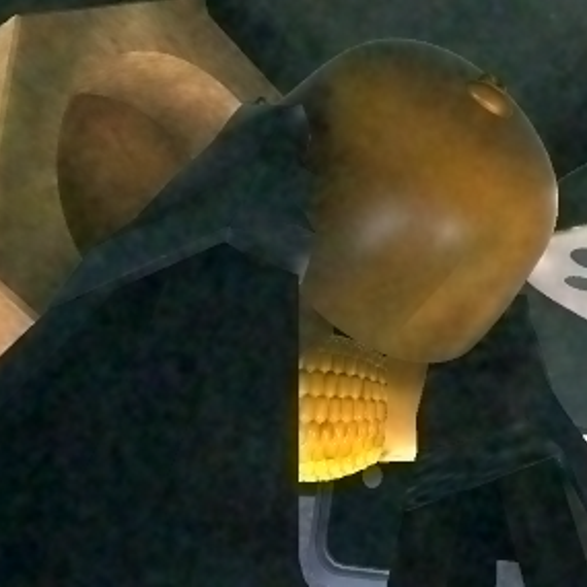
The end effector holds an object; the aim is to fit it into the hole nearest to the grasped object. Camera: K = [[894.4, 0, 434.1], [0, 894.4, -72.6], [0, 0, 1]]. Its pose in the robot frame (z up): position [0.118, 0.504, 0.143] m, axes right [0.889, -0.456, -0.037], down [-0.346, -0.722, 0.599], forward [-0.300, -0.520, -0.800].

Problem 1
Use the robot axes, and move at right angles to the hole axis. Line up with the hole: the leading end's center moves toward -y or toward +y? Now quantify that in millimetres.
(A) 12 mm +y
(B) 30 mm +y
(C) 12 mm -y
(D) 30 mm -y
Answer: A
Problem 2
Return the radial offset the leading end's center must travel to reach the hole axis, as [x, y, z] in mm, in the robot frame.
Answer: [-2.3, 11.5, -15.1]
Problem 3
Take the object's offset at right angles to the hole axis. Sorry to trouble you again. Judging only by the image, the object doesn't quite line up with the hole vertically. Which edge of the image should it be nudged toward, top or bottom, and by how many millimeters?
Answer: Top, 19 mm
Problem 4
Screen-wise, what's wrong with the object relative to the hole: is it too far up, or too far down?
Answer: It's too far down on the screen.
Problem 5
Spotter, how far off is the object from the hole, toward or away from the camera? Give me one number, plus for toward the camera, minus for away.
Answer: +4 mm
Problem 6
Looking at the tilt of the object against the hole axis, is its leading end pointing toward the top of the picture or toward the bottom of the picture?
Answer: down
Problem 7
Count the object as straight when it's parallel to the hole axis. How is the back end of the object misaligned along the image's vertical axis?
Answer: Tilted up
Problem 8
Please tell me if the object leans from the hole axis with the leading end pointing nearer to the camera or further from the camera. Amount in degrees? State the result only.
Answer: nearer, 3°
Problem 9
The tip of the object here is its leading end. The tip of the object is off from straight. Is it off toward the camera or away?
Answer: toward
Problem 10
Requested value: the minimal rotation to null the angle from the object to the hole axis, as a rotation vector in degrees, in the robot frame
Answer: [3, -13, -11]
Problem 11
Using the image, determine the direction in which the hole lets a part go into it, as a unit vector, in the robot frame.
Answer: [-0.98, -0.20, 0.00]
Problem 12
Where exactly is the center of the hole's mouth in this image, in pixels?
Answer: [188, 183]
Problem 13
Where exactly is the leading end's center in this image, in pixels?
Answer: [364, 228]
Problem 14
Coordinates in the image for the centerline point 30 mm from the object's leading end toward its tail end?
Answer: [496, 95]
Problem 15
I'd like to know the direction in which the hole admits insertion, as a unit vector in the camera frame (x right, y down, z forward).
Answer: [-0.78, 0.48, 0.40]
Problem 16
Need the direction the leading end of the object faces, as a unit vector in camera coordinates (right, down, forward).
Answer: [-0.64, 0.72, 0.27]
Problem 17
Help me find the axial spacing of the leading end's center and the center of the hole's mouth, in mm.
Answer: 32 mm
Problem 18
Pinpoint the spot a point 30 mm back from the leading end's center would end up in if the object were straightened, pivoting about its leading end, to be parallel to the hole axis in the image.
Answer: [529, 152]
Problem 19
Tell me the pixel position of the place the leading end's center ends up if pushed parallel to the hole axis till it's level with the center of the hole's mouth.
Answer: [218, 297]
